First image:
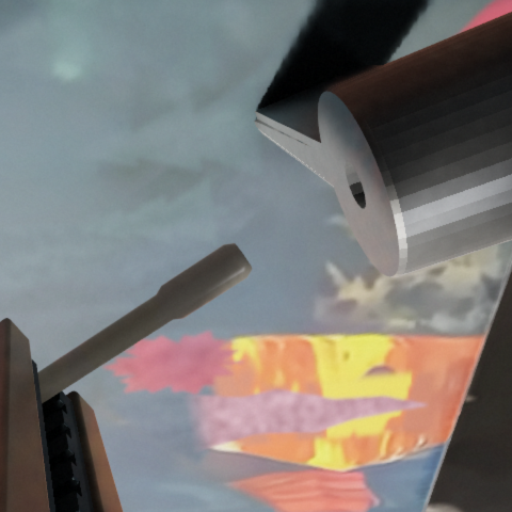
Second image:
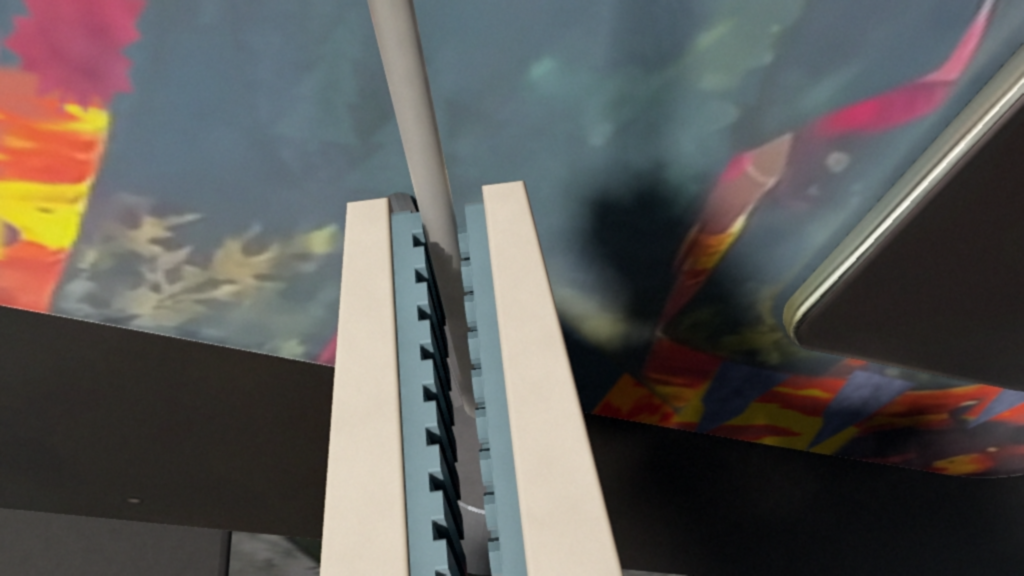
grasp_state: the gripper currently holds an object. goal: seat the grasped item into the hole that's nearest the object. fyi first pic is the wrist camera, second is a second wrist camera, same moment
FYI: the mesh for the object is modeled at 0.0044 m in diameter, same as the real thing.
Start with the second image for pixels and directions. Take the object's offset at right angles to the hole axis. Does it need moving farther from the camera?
Yes.
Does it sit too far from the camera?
No.
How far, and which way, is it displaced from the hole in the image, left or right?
3.1 mm left
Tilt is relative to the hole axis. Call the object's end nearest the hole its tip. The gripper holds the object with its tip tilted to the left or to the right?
The tip is tilted to the right.
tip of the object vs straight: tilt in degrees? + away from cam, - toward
+11°
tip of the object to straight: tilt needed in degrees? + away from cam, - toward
-11°
